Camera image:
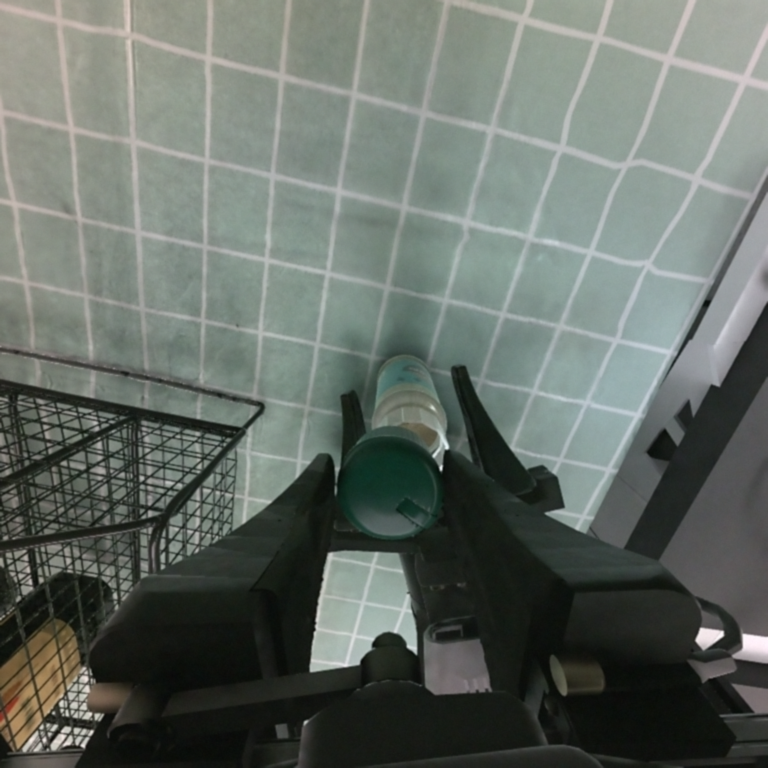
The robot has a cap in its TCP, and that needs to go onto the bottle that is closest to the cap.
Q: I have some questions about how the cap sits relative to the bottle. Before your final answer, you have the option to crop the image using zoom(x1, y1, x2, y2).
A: zoom(230, 360, 430, 560)
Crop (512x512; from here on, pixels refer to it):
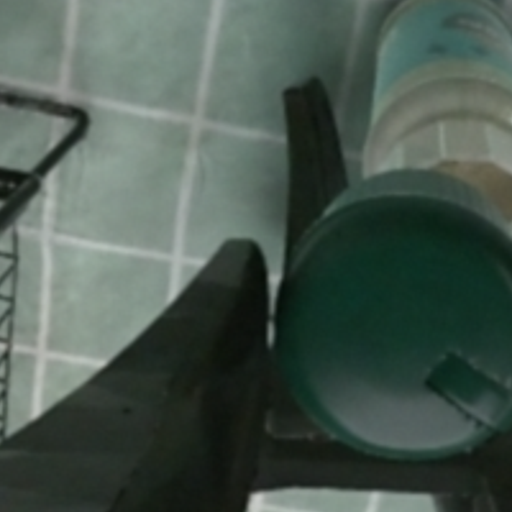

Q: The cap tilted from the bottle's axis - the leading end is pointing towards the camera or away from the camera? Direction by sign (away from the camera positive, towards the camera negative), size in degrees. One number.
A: 10

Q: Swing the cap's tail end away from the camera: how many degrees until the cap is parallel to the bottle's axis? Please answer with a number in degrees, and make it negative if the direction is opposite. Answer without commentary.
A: 10

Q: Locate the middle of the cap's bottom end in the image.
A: (412, 268)

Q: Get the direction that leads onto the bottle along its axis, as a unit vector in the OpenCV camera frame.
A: [0.03, -0.33, 0.95]

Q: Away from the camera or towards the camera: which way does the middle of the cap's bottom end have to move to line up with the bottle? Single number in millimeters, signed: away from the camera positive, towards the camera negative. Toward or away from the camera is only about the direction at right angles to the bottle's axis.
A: -2

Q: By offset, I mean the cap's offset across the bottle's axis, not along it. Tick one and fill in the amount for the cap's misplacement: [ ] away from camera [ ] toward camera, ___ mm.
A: Away from camera, 2 mm

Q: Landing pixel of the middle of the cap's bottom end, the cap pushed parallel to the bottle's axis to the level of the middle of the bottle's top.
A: (412, 253)

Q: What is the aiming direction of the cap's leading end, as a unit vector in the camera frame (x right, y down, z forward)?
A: [0.03, -0.15, 0.99]

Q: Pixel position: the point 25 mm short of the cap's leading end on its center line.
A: (412, 348)
